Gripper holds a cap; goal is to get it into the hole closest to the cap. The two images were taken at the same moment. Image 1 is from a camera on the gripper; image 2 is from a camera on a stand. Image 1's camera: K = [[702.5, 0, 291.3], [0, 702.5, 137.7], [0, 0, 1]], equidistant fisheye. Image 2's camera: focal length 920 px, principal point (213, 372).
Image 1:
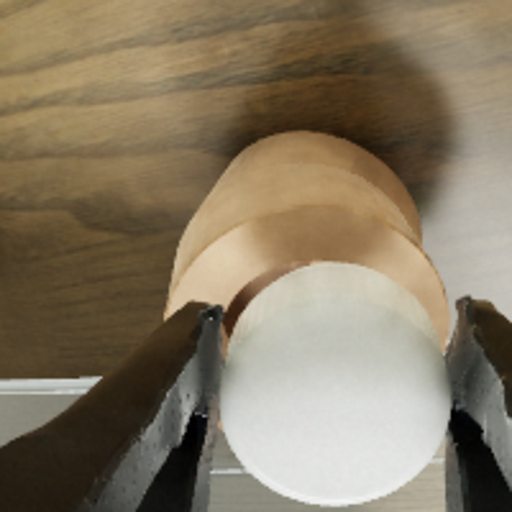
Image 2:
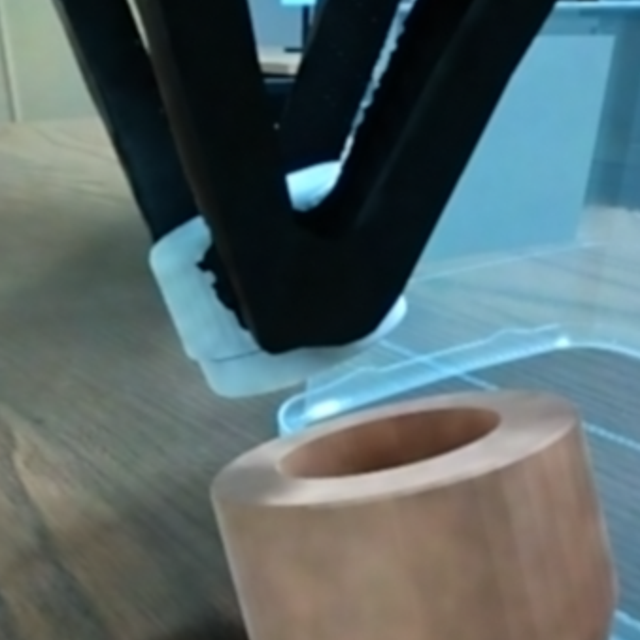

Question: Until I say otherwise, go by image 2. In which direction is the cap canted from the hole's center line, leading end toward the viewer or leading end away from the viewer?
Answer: Away
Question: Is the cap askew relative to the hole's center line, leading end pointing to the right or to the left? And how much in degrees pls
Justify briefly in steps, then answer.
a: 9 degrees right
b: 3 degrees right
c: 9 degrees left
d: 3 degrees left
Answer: Leading end at (307, 346)
10 mm back along its center line: (278, 281)
If it were straight, that would be at (289, 276)
The difference has a component of 11.2 px to the left
At about 7.37 px/mm, that's 11.2 / 7.37 = 1.5 mm
Its back end leans asin(1.5 / 10) = 9° that way, so its leading end points to the right
So: a
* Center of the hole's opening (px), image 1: (308, 341)
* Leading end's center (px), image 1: (333, 353)
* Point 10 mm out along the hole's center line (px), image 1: (314, 372)
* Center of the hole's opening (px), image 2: (386, 440)
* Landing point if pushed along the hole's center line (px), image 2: (334, 452)
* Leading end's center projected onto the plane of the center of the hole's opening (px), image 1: (322, 306)
